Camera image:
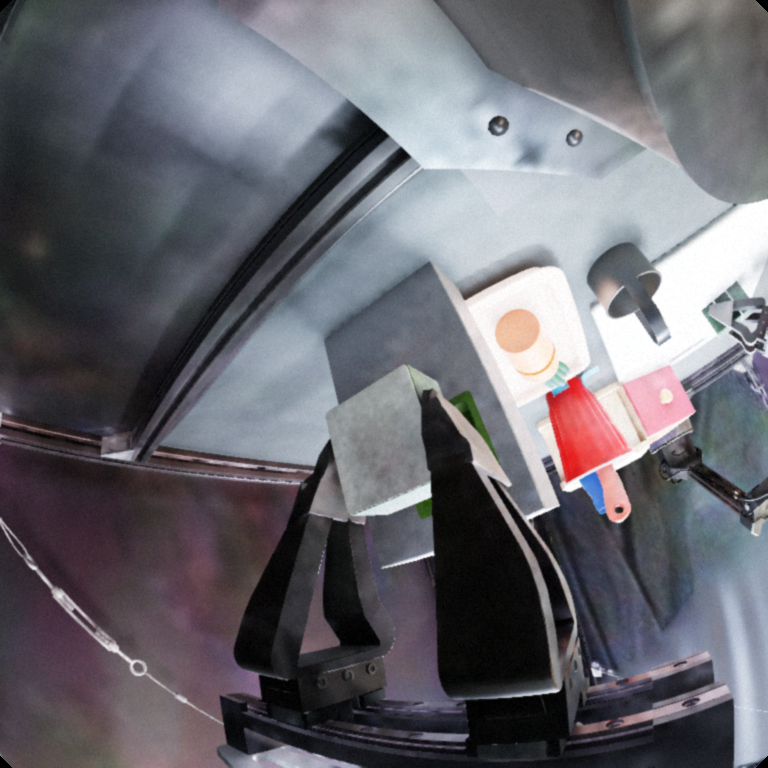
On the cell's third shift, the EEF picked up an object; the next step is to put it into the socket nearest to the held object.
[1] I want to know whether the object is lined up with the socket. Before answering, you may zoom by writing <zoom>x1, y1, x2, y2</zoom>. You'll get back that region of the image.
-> <zoom>300, 280, 600, 580</zoom>
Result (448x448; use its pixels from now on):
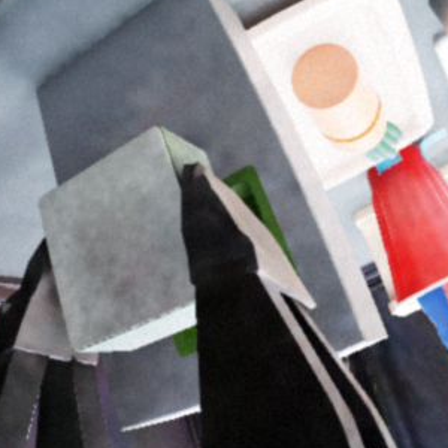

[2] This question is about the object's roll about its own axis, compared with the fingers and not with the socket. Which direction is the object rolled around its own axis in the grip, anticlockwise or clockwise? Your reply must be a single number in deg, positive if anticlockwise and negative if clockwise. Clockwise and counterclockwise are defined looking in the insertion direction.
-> 4

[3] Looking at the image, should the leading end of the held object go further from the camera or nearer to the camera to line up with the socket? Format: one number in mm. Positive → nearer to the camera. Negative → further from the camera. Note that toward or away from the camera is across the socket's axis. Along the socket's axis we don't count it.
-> -6.9

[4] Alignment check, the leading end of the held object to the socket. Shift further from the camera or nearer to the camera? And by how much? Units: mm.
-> Further, 6.9 mm

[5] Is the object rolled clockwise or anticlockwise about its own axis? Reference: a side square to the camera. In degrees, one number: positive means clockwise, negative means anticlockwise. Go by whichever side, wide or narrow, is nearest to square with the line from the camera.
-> -34
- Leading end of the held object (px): (167, 252)
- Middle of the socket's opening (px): (216, 262)
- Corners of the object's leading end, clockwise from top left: (91, 215), (205, 149), (260, 297), (128, 352)
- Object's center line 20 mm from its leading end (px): (116, 241)
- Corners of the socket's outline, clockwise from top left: (150, 232), (246, 178), (293, 296), (185, 343)
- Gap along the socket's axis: 39.2 mm
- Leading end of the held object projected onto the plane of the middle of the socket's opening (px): (236, 267)
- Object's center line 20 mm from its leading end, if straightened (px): (116, 241)
